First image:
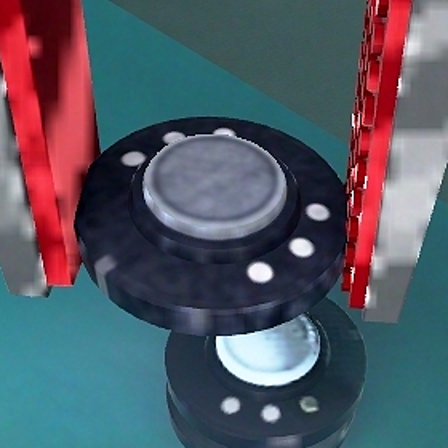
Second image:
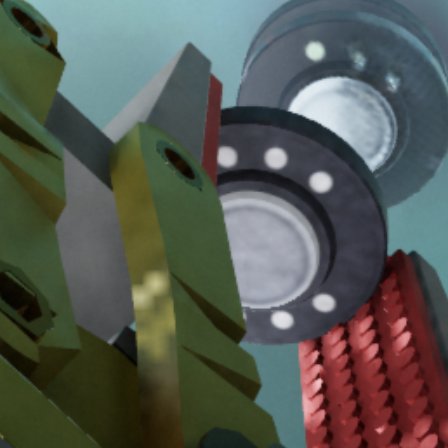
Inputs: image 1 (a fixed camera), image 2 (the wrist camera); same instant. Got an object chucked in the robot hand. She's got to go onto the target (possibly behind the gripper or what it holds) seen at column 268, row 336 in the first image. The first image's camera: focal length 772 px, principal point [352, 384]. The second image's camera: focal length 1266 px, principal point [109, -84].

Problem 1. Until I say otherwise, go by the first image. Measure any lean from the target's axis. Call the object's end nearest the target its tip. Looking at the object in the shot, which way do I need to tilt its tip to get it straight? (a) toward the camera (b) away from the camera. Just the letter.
a
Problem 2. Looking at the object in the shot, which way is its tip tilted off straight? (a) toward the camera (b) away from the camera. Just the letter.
b
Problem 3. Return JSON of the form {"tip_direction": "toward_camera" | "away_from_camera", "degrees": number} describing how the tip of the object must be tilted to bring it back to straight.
{"tip_direction": "toward_camera", "degrees": 2}
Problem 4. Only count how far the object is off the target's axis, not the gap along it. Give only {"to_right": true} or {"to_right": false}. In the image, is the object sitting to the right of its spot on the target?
{"to_right": false}
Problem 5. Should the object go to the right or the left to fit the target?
It should go to the right.
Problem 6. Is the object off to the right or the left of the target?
It's off to the left.
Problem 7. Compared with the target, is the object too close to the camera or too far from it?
Too close
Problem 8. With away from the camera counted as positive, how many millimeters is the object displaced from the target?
-6.0 mm
